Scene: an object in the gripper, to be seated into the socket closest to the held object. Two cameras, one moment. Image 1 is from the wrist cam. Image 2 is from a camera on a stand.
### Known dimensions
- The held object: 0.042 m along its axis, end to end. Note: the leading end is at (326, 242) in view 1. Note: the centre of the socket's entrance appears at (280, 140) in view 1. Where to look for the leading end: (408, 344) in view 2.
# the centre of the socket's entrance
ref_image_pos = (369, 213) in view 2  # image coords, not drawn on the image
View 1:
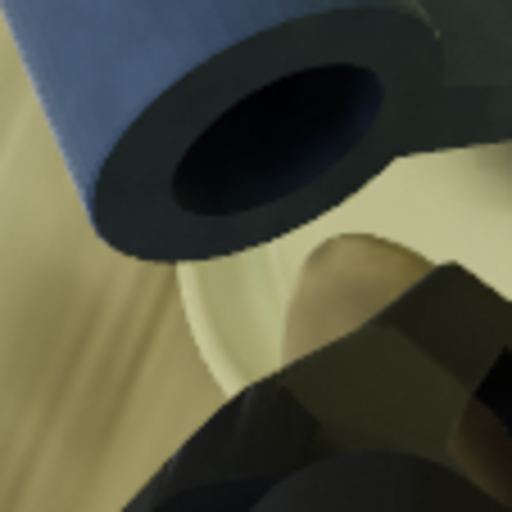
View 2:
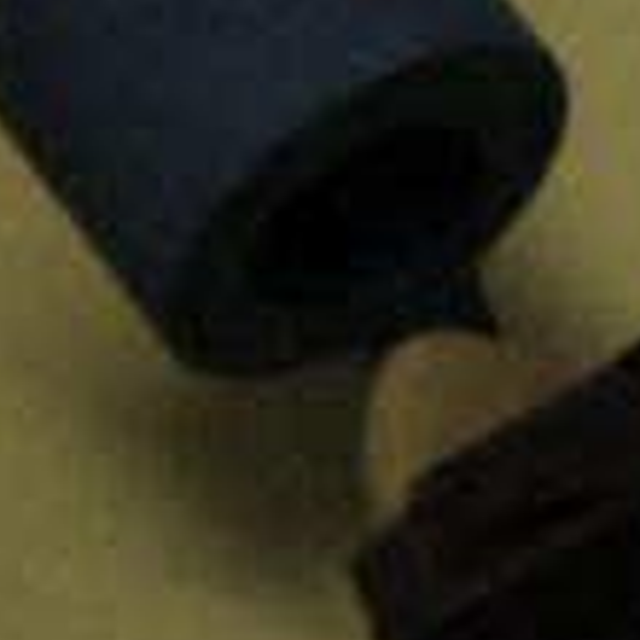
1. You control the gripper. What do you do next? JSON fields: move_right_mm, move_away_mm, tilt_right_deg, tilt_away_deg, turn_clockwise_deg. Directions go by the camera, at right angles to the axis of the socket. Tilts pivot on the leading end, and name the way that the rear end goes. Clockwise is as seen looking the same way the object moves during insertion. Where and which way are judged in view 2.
{"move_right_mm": 4.1, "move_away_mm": -2.0, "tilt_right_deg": 5, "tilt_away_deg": -1, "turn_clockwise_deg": 0}
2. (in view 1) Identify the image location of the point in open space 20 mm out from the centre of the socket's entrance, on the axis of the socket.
(362, 289)
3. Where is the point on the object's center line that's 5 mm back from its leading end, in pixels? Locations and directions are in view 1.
(346, 282)
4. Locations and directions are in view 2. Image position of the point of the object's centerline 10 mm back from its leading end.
(465, 434)
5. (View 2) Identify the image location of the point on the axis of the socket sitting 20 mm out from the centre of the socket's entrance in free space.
(496, 380)
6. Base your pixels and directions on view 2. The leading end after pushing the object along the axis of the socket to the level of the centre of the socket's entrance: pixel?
(338, 250)
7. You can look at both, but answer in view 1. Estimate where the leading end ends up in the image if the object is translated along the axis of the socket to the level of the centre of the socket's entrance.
(283, 162)
